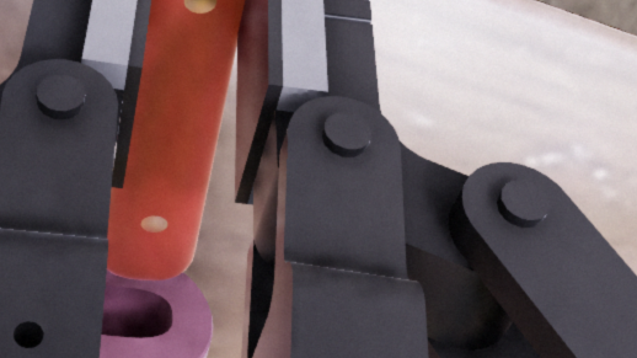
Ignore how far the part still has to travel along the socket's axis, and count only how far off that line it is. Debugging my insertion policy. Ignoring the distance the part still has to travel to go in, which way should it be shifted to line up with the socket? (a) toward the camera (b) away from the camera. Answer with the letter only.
a
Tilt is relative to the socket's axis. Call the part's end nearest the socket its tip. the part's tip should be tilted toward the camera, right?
yes
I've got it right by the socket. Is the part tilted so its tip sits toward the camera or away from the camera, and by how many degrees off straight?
Tip away from the camera, 11°
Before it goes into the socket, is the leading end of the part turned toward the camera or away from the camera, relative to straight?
away
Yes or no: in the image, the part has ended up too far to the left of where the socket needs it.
No
